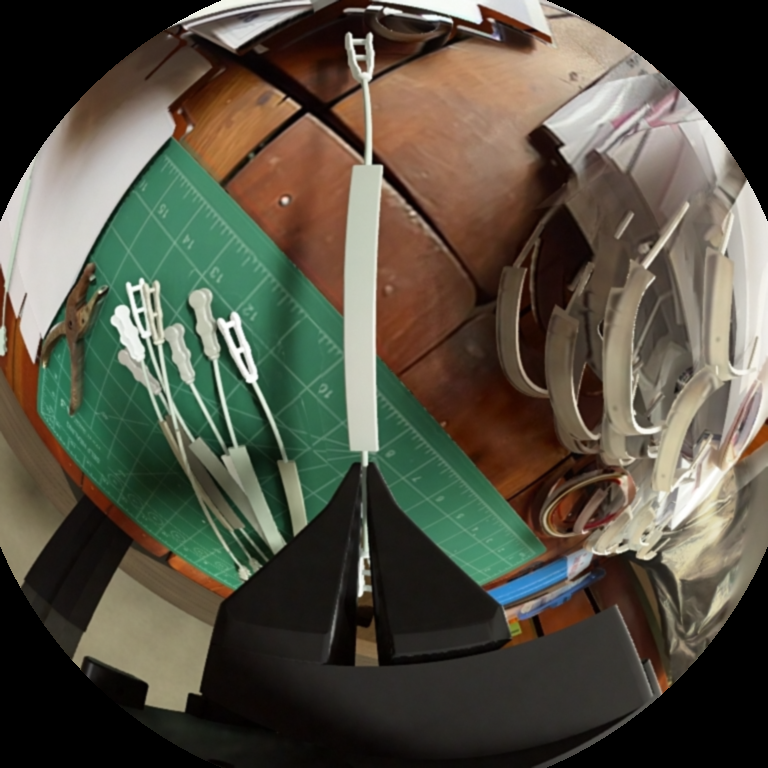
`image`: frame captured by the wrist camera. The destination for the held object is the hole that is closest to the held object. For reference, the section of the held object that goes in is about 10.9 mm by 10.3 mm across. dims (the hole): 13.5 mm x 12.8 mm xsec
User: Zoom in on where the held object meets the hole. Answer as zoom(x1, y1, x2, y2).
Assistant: zoom(310, 530, 420, 640)
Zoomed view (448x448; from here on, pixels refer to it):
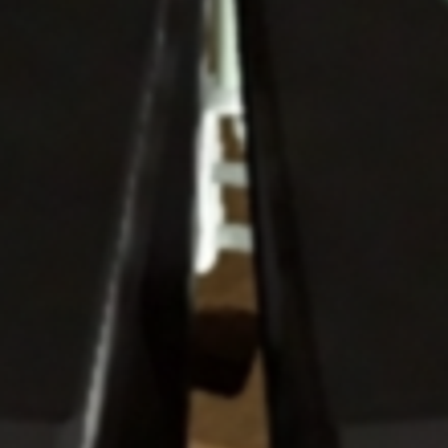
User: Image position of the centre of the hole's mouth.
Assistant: (208, 346)
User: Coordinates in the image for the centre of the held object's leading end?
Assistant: (241, 257)
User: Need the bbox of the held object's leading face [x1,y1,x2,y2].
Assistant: [192, 227, 289, 287]
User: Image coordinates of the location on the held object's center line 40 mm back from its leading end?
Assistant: (218, 35)
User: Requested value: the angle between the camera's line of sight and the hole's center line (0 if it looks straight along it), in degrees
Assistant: 20.1 degrees
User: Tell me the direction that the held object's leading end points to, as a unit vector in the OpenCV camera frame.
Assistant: [0.03, 0.98, 0.22]
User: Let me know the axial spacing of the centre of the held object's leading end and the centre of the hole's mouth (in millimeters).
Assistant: 16.9 mm
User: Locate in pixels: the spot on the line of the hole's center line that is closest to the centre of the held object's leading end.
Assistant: (198, 302)
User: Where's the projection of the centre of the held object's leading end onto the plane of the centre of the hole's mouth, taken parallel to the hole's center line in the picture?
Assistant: (248, 304)
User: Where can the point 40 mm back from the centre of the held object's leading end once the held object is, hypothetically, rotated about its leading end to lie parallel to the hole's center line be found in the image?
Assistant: (221, 96)
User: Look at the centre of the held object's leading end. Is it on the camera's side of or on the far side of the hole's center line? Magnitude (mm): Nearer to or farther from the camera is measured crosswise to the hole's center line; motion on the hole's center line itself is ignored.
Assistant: Far side, 5.4 mm
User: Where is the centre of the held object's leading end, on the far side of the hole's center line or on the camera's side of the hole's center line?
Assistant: Far side
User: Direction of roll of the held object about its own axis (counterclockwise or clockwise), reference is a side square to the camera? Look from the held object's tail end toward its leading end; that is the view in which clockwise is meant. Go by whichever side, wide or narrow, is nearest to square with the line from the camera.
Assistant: Clockwise
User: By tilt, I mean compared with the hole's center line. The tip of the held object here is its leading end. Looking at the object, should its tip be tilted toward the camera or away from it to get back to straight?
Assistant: away
